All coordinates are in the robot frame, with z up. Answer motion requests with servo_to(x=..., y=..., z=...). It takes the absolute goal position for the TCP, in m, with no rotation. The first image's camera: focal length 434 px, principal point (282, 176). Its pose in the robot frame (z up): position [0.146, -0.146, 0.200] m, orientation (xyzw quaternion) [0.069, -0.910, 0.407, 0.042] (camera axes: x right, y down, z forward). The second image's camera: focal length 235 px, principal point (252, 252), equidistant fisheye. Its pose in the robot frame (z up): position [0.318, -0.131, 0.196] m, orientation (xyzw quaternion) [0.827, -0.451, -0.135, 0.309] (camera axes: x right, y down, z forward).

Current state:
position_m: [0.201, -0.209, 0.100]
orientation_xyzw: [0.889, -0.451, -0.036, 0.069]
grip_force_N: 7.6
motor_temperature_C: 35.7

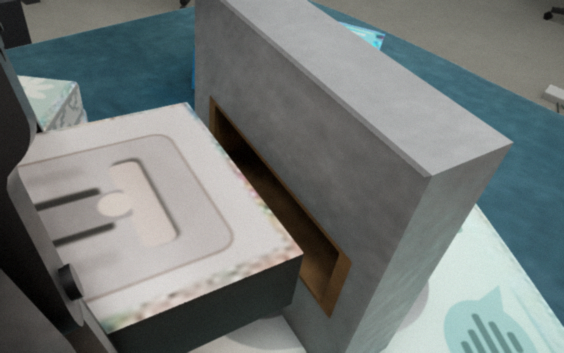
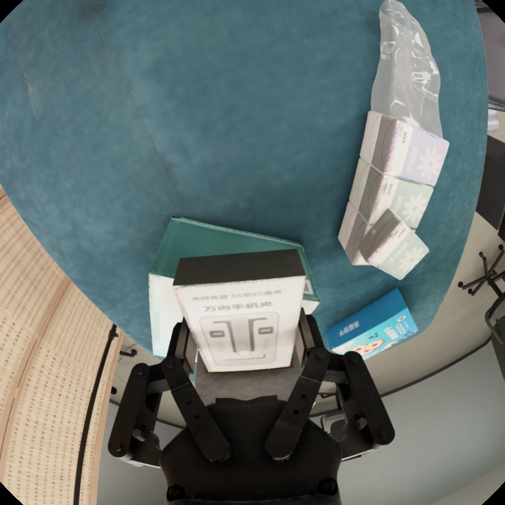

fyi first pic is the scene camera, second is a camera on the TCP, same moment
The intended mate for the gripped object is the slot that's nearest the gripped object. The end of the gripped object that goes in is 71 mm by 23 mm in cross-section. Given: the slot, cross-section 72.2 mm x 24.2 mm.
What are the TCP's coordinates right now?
[0.201, -0.209, 0.100]
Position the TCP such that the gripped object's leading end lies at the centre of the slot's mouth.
servo_to(x=0.192, y=-0.215, z=0.095)
